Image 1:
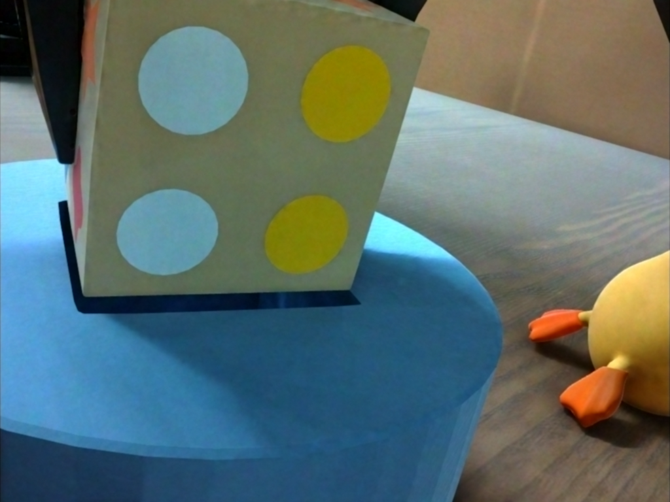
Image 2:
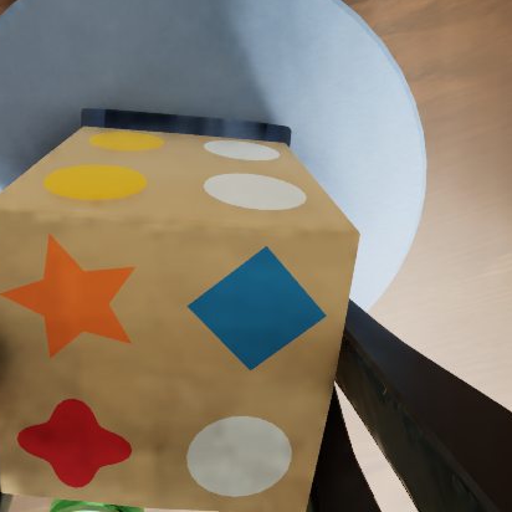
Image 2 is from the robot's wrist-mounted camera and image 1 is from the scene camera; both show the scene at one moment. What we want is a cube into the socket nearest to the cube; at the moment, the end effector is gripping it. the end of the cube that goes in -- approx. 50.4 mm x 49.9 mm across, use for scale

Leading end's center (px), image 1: x=198, y=232
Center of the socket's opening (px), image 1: x=199, y=249
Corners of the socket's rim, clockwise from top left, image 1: x=56, y=199, x=276, y=208, x=366, y=307, x=74, y=315
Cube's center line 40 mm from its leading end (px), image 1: x=228, y=32
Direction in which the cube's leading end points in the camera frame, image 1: [-0.23, 0.87, 0.44]
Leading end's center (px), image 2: x=175, y=226
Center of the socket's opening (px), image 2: x=177, y=210
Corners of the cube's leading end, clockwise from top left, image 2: x=82, y=123, x=285, y=141, x=257, y=317, x=78, y=301
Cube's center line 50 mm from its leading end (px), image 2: x=162, y=380
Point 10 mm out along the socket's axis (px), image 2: x=175, y=231
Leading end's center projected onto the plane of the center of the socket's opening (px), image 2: x=175, y=221
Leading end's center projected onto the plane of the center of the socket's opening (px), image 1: x=196, y=242
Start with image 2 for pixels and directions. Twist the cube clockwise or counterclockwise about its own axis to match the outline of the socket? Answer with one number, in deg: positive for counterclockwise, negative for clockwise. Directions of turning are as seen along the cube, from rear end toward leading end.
-1
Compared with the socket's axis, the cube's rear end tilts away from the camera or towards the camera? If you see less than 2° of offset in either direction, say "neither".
Towards
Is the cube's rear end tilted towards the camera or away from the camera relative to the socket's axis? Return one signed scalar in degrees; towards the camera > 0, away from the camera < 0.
6
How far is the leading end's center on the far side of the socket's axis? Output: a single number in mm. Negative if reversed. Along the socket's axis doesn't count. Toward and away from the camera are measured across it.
3.3
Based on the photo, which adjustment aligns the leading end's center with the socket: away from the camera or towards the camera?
Towards
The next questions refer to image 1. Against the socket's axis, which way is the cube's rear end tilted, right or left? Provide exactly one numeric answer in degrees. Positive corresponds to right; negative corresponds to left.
1
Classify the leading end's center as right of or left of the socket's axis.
Left
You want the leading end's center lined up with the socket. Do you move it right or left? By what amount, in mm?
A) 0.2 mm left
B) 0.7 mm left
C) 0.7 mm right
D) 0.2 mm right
C
